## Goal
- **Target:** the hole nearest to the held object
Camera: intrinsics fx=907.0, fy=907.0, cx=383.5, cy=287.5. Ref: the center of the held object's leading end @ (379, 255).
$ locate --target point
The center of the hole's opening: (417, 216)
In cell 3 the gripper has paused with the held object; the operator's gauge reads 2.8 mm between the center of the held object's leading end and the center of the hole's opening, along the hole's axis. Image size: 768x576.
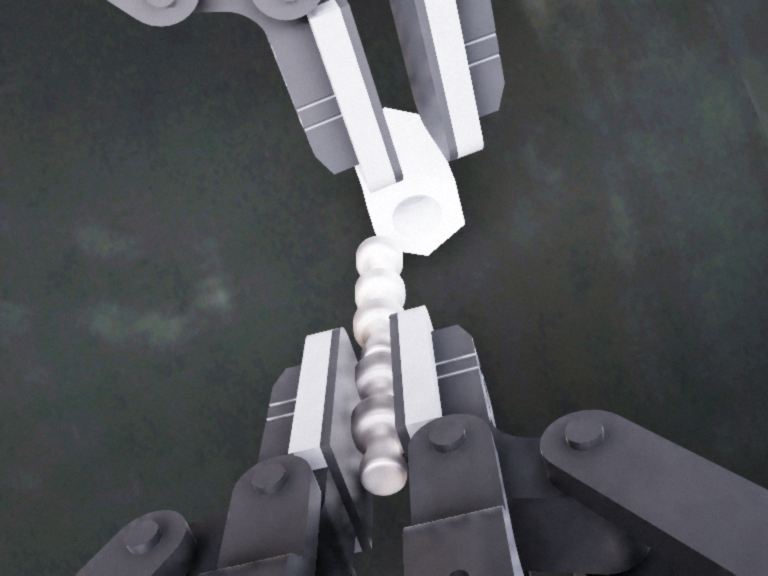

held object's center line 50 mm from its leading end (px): (381, 376)
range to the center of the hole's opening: 21.1 cm
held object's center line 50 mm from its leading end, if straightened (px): (416, 408)
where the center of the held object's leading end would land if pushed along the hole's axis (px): (377, 249)

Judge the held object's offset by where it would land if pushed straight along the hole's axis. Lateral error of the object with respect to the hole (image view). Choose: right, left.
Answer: Left

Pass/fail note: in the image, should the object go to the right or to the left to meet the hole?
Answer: To the right

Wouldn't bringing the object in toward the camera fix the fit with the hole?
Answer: Yes

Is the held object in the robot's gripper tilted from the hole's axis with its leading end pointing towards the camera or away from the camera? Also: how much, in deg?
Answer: away, 11.1 degrees

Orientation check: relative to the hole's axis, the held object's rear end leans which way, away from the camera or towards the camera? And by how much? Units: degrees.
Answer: towards, 11.1 degrees
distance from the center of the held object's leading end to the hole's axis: 12 mm
